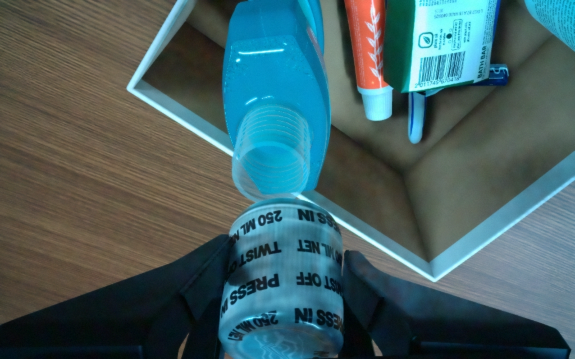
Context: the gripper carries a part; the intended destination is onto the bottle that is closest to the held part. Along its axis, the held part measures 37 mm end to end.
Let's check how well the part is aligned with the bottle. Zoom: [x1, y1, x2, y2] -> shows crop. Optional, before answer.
[140, 50, 440, 350]
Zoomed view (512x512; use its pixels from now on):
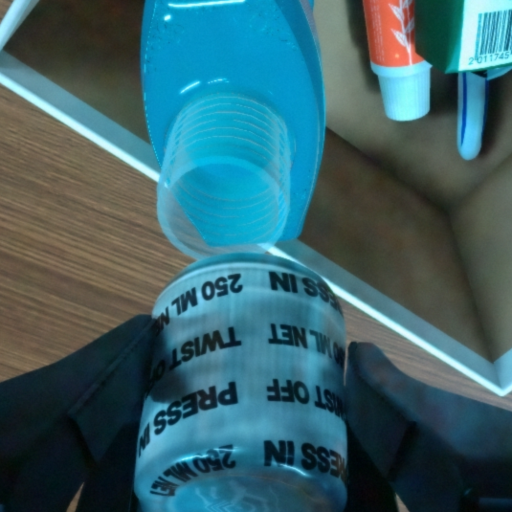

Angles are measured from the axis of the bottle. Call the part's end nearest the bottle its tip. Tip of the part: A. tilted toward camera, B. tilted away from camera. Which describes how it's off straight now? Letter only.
A

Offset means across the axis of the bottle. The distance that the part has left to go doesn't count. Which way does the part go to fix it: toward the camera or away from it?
Toward the camera, 10 mm.

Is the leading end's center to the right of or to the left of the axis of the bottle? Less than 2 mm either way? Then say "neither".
Right

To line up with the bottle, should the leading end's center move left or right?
Left

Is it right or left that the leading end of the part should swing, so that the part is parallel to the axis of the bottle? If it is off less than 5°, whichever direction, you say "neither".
neither

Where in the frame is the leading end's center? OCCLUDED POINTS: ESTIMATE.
[248, 306]

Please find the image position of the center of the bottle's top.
[221, 212]

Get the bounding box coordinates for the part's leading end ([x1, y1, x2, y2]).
[159, 248, 338, 356]

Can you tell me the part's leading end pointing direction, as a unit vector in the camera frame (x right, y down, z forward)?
[0.03, -0.74, 0.67]

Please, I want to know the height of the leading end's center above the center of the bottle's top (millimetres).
14

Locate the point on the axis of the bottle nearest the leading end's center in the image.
[216, 257]

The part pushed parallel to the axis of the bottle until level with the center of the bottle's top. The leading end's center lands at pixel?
[251, 260]

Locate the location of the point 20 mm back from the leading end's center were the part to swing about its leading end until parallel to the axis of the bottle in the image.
[244, 390]
